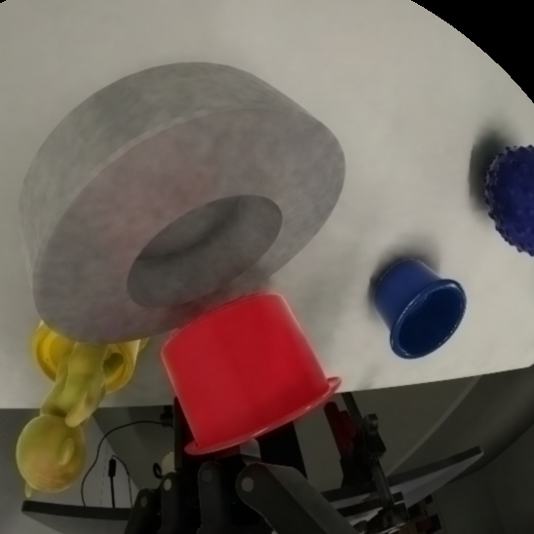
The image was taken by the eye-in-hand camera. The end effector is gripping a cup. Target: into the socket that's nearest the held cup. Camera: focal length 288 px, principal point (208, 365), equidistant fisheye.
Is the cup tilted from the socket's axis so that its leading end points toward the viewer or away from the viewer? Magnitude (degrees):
toward, 1°

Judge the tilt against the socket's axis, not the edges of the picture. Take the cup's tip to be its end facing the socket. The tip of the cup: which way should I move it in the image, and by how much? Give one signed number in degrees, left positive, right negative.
4°

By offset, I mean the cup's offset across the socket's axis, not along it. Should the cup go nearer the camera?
Yes

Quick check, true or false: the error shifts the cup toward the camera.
False

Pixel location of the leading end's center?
(221, 323)

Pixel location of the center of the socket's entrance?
(208, 259)

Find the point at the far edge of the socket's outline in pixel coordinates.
(222, 286)

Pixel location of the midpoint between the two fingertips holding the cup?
(203, 394)

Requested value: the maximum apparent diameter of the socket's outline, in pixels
174 px

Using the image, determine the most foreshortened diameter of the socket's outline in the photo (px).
81 px

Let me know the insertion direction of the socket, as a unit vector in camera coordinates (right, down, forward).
[-0.47, -0.87, 0.14]

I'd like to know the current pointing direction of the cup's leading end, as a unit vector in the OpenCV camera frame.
[-0.41, -0.90, 0.11]

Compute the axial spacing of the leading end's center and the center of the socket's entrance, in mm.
16 mm

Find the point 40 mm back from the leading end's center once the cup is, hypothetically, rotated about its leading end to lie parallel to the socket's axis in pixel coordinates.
(267, 407)

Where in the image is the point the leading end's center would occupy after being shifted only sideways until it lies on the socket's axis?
(230, 295)

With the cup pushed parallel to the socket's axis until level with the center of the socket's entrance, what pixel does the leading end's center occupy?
(204, 293)
